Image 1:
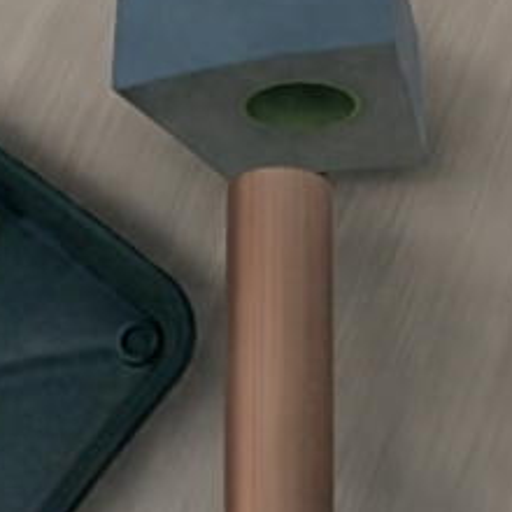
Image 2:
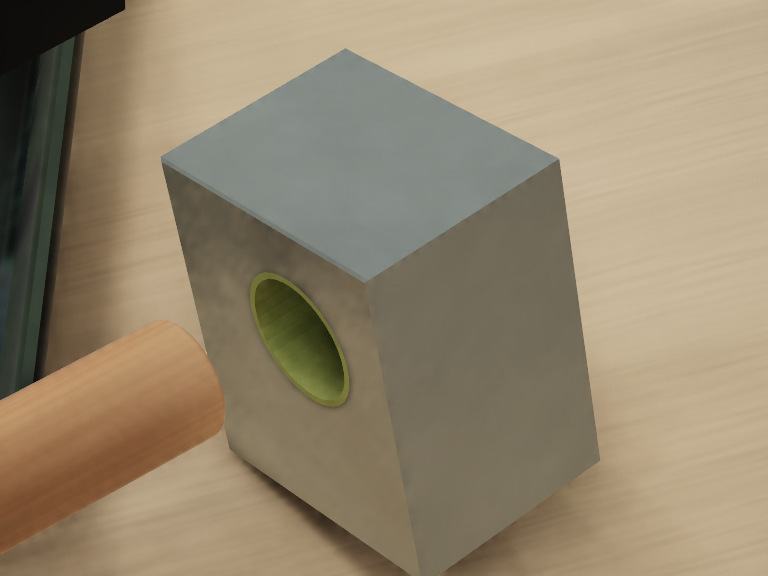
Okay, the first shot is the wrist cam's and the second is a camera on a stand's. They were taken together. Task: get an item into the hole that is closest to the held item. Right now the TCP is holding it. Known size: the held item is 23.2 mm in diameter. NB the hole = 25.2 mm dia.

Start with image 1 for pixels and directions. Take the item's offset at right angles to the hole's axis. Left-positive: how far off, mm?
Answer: 5 mm

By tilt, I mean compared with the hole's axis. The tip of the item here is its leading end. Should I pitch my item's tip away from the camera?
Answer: No.

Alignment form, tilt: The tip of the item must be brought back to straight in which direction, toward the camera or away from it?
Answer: The tip must be brought back 5° toward the camera.

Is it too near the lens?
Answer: Yes

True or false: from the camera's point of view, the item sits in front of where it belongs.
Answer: True
